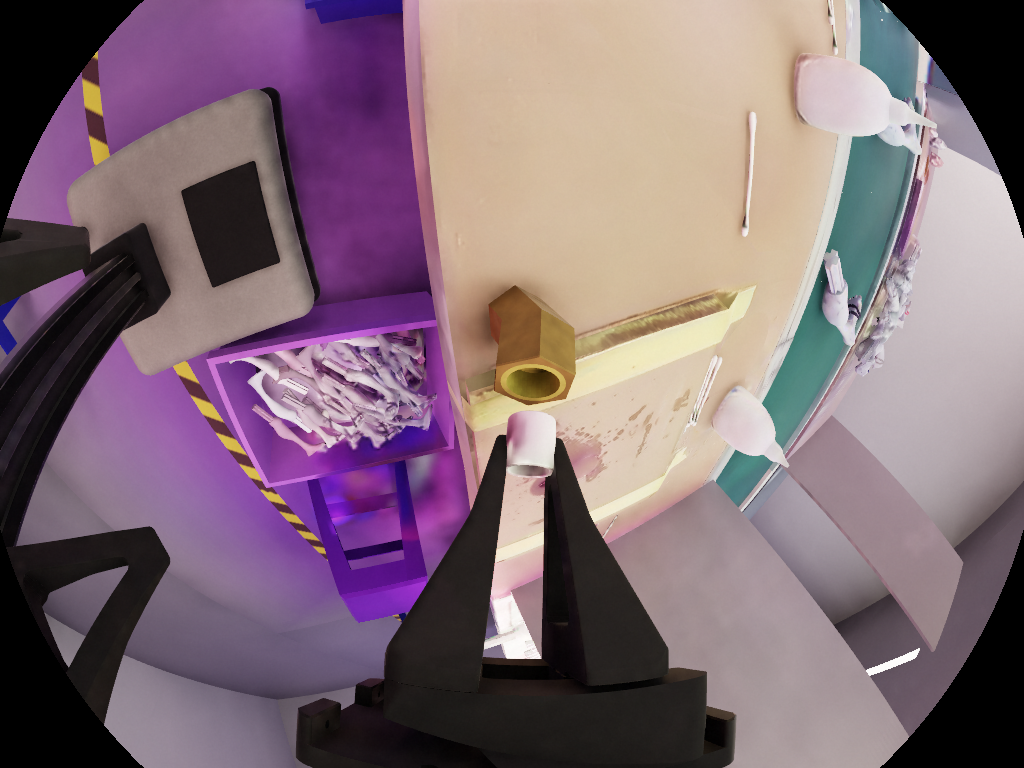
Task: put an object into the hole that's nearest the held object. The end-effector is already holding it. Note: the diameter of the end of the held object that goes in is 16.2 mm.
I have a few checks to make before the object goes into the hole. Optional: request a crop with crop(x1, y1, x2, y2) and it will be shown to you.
crop(430, 320, 620, 510)
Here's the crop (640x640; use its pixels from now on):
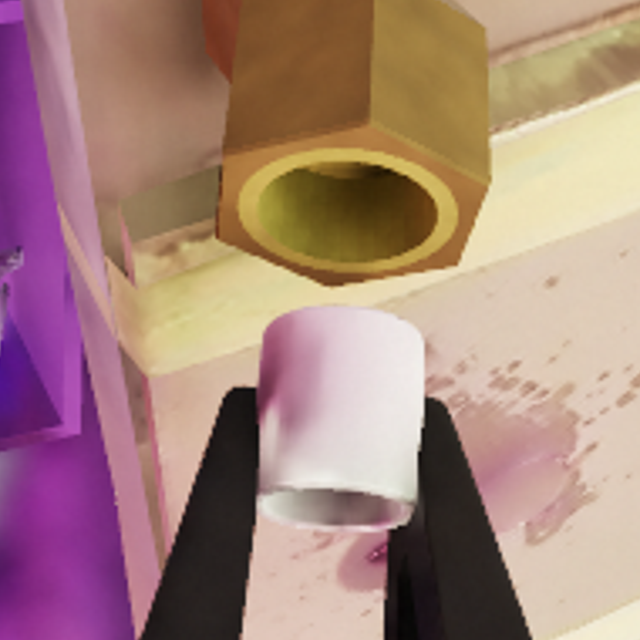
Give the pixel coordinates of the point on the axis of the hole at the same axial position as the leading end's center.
[342, 294]
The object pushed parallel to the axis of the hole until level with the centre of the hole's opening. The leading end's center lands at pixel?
[347, 261]
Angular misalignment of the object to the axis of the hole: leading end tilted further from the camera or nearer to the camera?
Nearer
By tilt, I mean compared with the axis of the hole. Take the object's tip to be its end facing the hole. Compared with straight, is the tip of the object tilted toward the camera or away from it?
The tip is tilted 4° toward the camera.
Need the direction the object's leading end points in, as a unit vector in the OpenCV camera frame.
[0.07, -0.87, 0.49]
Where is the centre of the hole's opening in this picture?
[347, 214]
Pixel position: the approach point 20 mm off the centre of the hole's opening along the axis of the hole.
[336, 403]
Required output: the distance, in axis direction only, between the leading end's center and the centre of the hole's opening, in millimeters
8.8 mm
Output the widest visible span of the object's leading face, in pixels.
160 px
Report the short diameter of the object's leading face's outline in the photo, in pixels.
65 px
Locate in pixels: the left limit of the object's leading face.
[262, 333]
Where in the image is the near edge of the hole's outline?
[350, 160]
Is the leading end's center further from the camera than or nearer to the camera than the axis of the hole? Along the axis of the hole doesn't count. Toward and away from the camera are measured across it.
Further
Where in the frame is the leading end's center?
[342, 338]
